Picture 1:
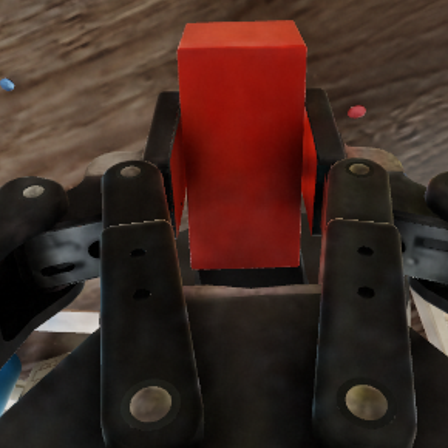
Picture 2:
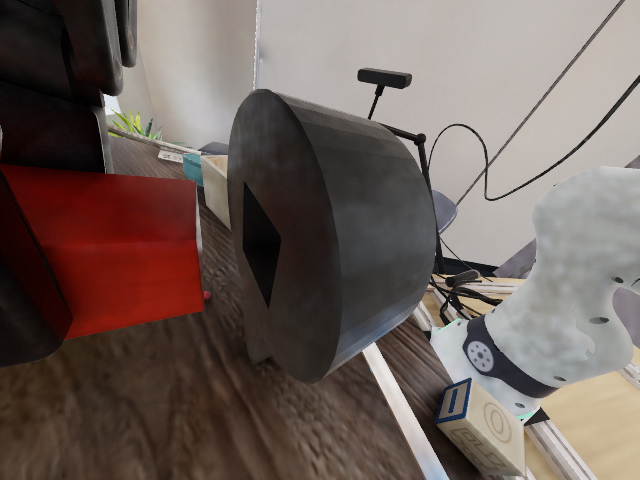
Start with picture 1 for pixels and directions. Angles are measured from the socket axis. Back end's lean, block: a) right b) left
a

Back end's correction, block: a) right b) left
b

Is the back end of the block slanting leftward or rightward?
It slants rightward.

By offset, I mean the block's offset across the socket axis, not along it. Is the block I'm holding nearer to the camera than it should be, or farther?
It's nearer than it should be.

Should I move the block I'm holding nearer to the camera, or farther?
I should move it farther.

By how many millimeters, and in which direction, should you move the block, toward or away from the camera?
4.0 mm away from the camera

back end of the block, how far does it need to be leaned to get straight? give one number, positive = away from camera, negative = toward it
+2°
